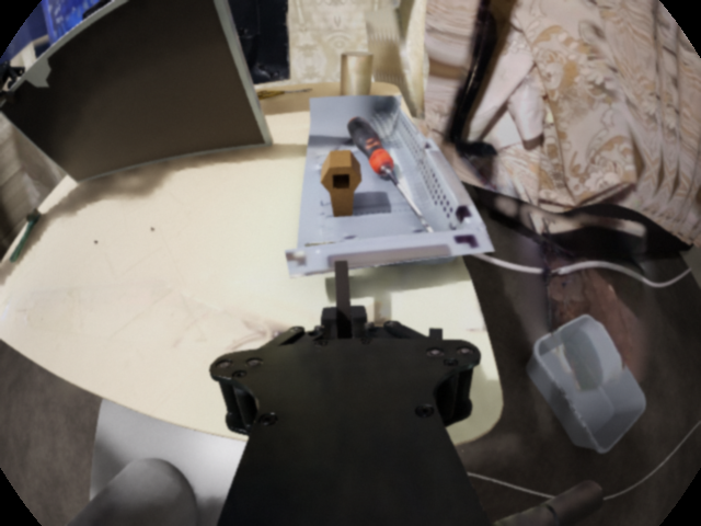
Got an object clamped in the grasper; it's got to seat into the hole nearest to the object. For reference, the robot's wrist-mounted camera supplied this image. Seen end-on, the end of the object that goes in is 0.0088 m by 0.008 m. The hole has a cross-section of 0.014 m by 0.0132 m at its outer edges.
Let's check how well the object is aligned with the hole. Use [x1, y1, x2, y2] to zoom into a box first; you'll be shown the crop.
[220, 100, 450, 330]
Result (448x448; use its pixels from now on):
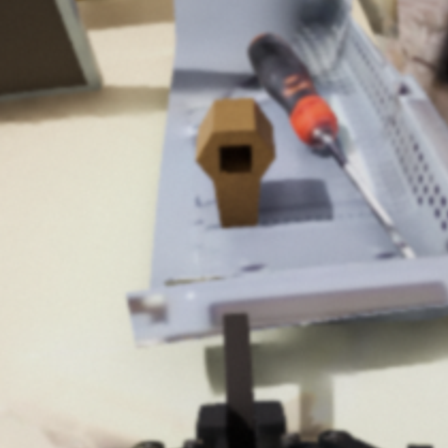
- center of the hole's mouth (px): [235, 159]
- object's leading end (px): [236, 320]
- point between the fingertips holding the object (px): [242, 431]
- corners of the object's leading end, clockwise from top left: [222, 313], [247, 312], [249, 326], [224, 327]
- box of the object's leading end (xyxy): [222, 312, 249, 327]
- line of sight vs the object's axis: 60°
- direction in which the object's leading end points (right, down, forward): [-0.05, -0.87, 0.50]
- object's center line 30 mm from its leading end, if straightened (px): [237, 404]
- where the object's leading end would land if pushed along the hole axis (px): [234, 167]

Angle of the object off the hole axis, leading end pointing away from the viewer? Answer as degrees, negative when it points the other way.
-9

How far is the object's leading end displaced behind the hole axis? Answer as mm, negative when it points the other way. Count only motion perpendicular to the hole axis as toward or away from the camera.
4.1

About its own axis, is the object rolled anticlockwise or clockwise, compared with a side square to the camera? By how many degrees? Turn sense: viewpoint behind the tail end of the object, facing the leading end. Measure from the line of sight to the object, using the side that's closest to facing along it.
Hard to tell from this view: somewhere between 2° clockwise and 27° anticlockwise. A closer look or another angle would help.

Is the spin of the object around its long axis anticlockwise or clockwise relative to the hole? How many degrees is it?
Hard to tell from this view: somewhere between 21° clockwise and 8° anticlockwise. A closer look or another angle would help.

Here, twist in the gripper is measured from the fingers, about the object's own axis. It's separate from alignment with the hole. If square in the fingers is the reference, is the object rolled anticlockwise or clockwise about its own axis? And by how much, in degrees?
Hard to tell from this view: somewhere between 5° clockwise and 24° anticlockwise. I'd look again from closer, or from another side.
